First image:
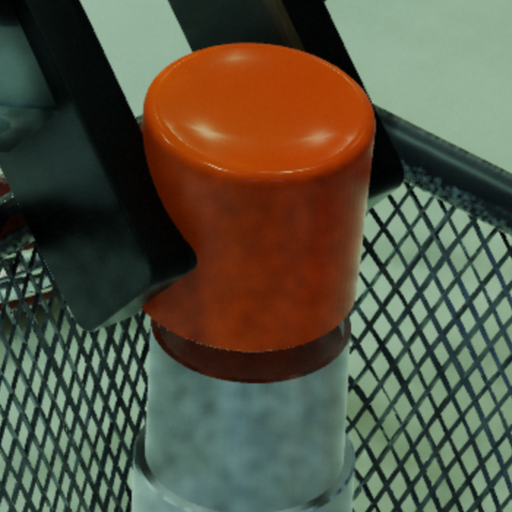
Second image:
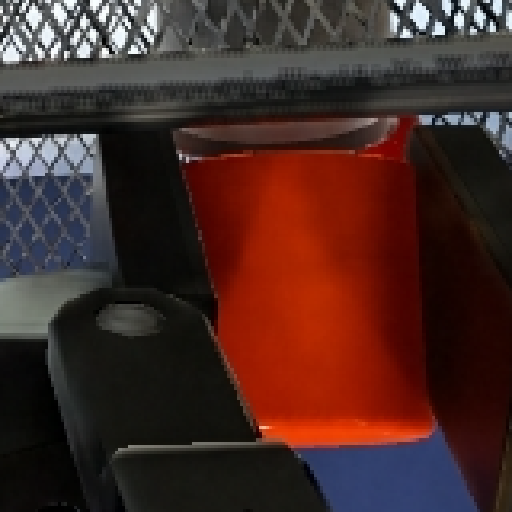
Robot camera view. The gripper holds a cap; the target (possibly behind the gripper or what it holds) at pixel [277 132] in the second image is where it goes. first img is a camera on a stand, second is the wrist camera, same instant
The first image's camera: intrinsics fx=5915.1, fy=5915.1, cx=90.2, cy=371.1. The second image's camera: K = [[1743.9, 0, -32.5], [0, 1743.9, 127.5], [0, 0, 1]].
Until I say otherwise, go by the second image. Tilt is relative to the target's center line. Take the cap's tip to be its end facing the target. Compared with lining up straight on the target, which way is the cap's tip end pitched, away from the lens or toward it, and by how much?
Toward the lens, 4°
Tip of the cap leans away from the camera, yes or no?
No
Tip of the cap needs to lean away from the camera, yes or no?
Yes
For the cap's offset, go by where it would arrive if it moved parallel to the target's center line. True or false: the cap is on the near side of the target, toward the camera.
True
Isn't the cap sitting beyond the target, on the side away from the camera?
No
